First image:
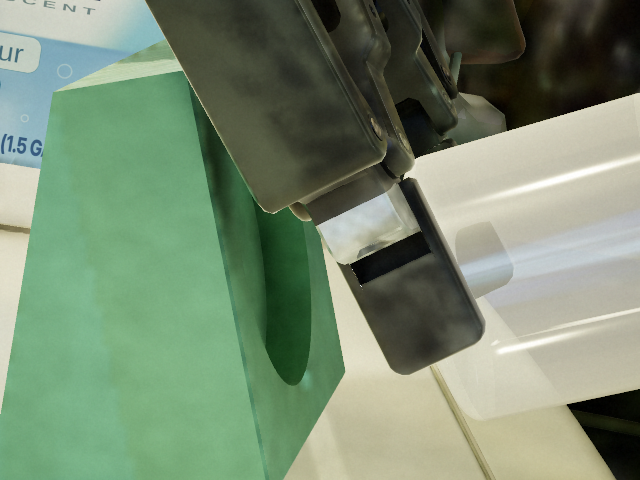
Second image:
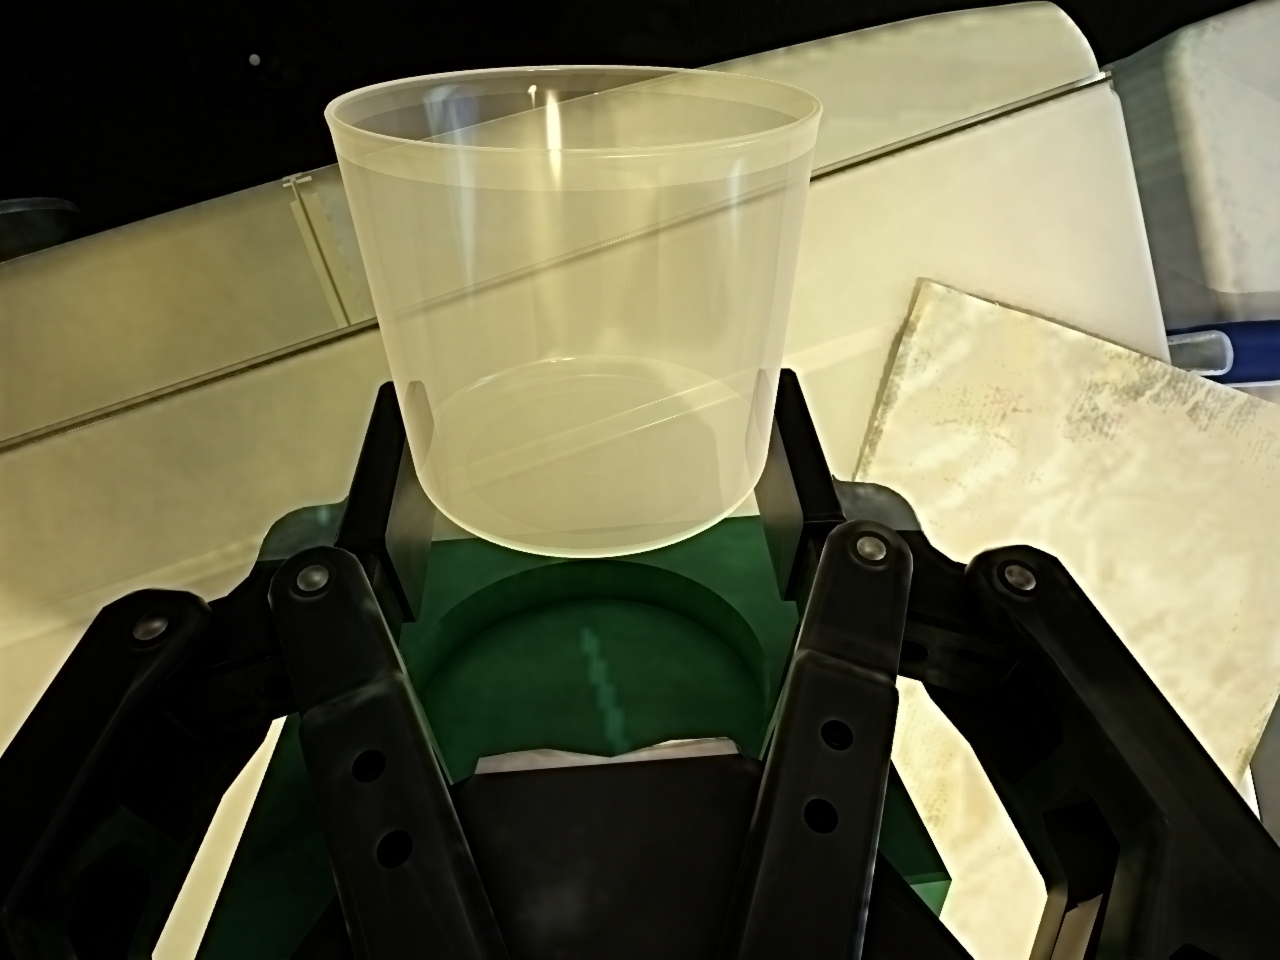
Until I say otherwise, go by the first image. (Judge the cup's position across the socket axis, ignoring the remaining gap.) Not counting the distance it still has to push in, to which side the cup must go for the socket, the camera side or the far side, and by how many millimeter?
To the far side, 0.8 mm.
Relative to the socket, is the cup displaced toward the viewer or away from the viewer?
Toward the viewer
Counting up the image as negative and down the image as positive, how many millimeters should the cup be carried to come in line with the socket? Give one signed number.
-17.0 mm
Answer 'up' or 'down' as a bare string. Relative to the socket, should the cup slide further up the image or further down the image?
up
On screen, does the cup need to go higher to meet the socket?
Yes
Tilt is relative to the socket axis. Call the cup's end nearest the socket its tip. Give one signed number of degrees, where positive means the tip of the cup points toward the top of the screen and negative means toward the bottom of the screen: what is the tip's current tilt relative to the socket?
-6
